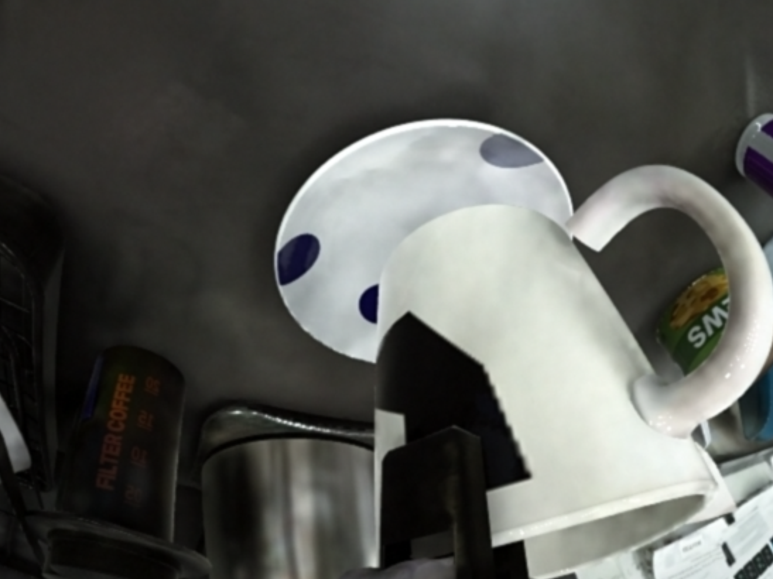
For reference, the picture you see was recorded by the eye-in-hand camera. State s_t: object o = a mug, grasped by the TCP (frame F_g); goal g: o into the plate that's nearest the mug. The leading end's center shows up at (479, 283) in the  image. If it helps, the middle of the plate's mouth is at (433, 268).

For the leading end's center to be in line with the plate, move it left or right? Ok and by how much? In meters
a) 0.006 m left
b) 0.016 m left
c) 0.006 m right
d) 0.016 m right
b
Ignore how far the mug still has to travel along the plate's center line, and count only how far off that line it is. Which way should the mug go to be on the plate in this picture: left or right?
left
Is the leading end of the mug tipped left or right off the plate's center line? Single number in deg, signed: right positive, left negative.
6.2
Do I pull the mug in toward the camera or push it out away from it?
Push it out away from the camera, 9 mm.
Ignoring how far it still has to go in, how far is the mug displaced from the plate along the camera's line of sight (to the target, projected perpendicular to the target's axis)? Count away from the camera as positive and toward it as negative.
-9 mm
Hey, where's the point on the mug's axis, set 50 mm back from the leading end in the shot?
(509, 392)
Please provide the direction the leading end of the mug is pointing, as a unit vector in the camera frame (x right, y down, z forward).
[-0.14, -0.59, 0.80]
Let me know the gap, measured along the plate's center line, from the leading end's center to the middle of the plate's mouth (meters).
0.028 m
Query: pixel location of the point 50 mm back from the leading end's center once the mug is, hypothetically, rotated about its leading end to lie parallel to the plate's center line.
(525, 387)
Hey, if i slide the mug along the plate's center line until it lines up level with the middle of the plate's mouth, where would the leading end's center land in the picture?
(460, 240)
